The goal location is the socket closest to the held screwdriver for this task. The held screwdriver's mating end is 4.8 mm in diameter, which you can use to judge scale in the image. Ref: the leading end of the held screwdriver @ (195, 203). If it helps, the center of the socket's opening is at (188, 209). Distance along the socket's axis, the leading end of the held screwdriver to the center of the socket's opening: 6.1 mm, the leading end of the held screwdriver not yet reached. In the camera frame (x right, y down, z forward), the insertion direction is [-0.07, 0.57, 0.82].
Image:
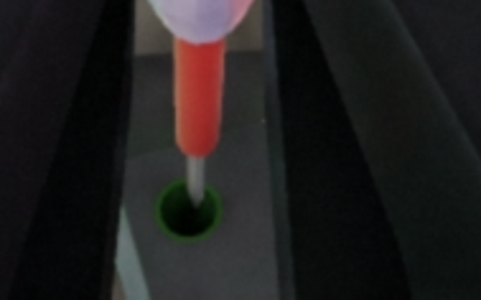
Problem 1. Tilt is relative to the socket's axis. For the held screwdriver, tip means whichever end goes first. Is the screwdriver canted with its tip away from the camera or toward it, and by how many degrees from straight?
Tip away from the camera, 3.5°

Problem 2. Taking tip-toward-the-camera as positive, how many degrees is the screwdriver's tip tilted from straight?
-3.5 degrees

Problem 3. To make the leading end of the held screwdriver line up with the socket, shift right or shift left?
left

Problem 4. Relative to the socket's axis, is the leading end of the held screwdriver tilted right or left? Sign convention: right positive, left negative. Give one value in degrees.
0.9

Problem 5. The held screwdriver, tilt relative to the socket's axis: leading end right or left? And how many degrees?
0.9° right

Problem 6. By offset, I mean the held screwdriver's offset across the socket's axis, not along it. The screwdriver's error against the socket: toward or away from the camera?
Toward

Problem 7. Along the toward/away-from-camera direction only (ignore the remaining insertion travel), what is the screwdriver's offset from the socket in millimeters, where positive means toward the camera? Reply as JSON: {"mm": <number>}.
{"mm": 1.6}

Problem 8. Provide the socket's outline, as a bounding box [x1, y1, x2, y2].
[160, 183, 216, 237]

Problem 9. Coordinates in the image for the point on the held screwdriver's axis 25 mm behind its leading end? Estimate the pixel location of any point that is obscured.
(197, 128)

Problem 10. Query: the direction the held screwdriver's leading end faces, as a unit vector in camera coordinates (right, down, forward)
[-0.05, 0.52, 0.85]

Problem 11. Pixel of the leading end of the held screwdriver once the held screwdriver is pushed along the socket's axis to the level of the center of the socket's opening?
(194, 222)

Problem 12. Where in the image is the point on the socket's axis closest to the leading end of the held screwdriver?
(189, 191)
